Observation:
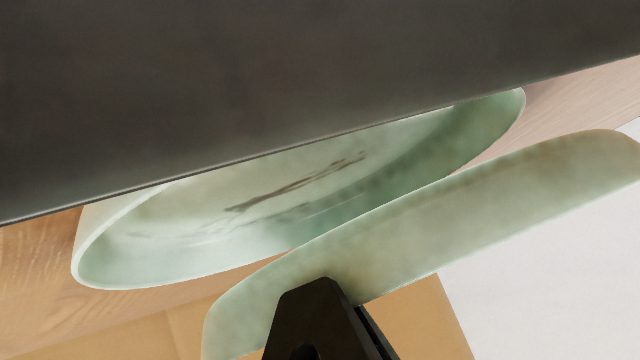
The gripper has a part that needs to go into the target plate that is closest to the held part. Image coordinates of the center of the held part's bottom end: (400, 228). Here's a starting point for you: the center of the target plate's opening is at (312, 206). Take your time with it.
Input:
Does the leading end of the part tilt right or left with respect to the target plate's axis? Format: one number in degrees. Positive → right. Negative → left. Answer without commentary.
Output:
-1
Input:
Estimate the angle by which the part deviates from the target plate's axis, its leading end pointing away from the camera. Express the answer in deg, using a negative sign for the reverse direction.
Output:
0
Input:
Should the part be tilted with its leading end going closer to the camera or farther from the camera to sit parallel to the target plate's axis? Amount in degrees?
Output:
0°
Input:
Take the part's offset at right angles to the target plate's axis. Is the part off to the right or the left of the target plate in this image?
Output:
The right
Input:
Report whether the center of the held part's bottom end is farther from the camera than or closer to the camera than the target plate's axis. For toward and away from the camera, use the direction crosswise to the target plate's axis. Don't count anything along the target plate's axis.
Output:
Farther
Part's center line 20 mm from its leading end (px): (421, 272)
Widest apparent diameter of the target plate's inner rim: 474 px
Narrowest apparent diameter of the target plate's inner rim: 112 px
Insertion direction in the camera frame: [-0.37, -0.89, 0.26]
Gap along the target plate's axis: 22.1 mm
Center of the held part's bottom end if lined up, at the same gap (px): (331, 255)
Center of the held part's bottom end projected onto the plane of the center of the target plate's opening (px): (379, 181)
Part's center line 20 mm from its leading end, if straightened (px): (420, 273)
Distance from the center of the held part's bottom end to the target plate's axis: 31.2 mm
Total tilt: 1°
